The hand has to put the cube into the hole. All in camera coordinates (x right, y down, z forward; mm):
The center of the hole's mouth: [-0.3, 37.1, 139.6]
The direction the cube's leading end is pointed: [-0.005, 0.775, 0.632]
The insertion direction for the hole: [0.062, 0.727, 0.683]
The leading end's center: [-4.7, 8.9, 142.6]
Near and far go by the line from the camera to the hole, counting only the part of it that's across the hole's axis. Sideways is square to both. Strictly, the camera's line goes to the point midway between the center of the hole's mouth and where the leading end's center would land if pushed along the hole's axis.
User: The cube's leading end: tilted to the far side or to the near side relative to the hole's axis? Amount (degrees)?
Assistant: 4° to the near side
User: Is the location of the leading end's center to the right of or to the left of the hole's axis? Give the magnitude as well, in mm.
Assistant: 0.9 mm left
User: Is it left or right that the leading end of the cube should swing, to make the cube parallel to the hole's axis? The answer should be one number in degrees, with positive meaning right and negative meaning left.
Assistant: 4
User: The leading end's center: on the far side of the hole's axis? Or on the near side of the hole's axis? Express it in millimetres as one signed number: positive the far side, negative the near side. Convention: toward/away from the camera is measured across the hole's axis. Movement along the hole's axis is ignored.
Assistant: 21.8
